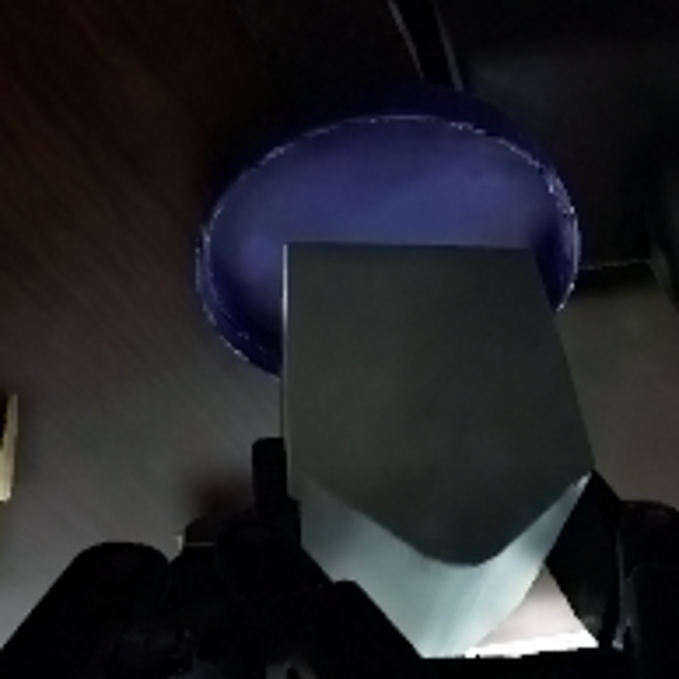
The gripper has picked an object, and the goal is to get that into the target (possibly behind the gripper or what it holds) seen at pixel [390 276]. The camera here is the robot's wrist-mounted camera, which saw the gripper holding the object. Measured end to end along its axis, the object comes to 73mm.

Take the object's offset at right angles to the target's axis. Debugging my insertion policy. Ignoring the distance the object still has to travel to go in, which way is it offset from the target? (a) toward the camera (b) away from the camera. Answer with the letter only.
a
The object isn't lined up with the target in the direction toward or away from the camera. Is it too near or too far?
Too near
